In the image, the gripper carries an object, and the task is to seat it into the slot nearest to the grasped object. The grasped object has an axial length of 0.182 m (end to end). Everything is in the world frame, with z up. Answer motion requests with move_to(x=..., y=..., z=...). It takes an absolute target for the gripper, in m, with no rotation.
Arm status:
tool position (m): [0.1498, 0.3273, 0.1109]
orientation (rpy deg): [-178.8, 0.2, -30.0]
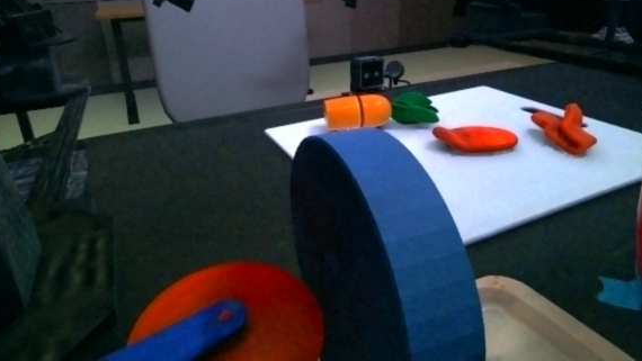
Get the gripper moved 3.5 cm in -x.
move_to(x=0.1148, y=0.3273, z=0.1109)
